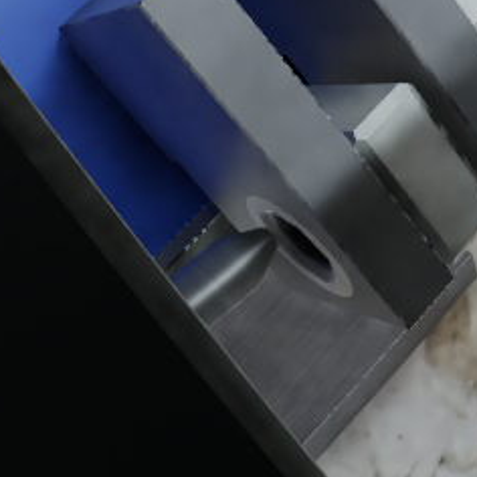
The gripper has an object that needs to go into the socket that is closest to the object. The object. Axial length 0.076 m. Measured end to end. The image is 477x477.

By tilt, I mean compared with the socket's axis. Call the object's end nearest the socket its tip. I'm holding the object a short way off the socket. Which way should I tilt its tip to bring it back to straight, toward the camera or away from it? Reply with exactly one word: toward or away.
away
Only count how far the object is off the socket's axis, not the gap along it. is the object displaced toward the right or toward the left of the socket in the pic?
toward the left
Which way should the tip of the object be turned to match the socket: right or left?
Left
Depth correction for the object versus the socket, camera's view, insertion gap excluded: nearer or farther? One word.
farther
